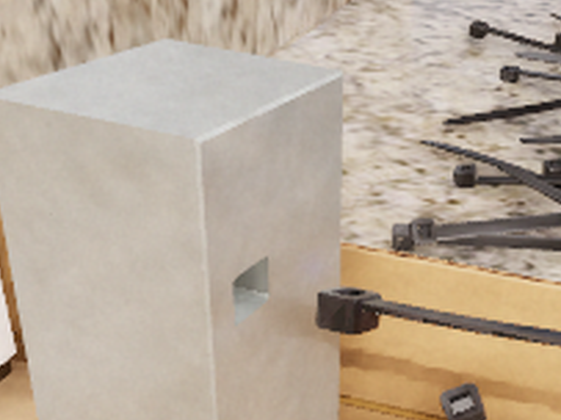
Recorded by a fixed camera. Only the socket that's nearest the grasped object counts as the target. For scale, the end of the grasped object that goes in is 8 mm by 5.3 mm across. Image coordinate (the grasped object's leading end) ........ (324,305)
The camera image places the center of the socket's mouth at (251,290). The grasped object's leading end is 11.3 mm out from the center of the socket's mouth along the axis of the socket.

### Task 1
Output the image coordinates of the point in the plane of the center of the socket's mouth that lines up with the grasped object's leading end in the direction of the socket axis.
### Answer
(252,288)

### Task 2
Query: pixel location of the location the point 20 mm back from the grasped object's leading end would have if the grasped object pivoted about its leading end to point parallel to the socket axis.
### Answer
(457,337)

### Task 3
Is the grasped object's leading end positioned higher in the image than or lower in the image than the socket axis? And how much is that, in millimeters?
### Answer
0.3 mm higher

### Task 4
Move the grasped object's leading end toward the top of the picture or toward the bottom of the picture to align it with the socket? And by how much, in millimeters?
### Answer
0.3 mm down

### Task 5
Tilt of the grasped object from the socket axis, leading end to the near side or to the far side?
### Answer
far side

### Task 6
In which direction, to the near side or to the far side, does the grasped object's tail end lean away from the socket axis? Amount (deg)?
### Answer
4° to the near side

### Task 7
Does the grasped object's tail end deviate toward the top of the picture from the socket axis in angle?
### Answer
yes

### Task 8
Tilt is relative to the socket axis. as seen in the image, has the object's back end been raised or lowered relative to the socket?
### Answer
it's been raised.
